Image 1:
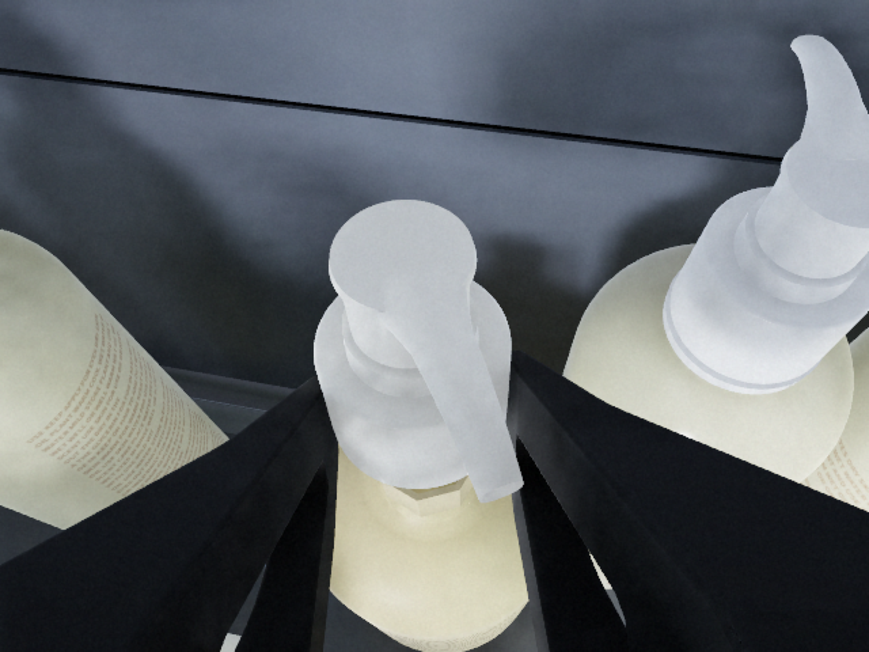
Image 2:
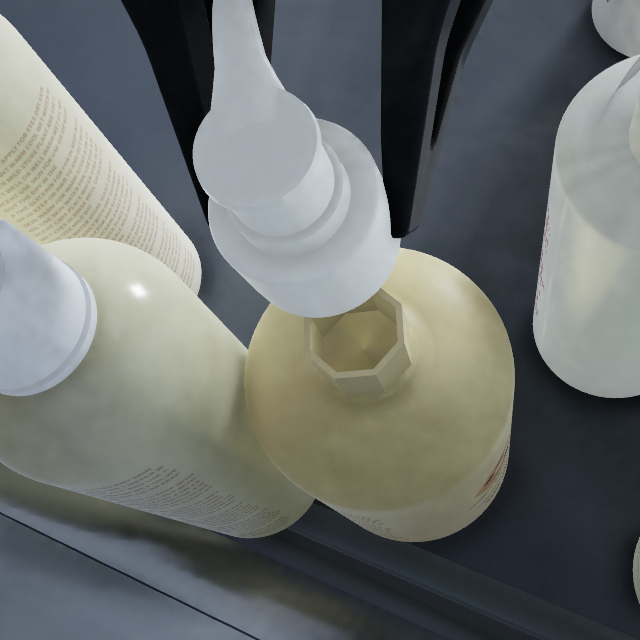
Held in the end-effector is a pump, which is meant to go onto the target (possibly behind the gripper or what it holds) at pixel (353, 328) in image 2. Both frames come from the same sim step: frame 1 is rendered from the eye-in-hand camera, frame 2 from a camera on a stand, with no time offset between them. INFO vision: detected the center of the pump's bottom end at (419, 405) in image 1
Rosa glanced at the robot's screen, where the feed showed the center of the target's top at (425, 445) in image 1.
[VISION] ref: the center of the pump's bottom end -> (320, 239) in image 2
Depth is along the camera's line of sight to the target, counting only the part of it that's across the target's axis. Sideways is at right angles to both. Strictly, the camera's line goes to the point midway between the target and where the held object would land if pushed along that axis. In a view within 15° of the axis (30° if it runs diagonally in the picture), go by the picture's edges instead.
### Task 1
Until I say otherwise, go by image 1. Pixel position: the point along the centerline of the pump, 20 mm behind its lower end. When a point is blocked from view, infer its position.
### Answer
(412, 340)
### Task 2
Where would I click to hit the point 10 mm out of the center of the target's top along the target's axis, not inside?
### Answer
(423, 430)
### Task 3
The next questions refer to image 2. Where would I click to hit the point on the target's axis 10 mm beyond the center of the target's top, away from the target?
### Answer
(345, 313)
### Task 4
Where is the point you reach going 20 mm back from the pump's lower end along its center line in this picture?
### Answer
(291, 199)
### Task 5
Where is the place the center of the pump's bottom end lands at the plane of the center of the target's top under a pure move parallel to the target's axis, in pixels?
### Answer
(353, 308)
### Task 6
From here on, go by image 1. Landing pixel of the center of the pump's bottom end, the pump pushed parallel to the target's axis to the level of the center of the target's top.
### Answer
(429, 466)
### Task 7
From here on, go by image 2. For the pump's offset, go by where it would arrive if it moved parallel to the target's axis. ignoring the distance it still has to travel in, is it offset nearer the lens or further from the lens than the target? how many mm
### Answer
further from the lens, 4.3 mm
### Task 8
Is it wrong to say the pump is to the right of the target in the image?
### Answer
No
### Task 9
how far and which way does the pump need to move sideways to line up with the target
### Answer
1.9 mm left
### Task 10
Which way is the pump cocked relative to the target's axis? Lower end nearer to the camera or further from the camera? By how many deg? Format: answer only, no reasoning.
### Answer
5° further
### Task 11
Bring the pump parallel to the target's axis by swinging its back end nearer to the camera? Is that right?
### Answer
No
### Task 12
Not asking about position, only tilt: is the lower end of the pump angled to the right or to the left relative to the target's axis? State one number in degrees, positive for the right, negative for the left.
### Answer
+4
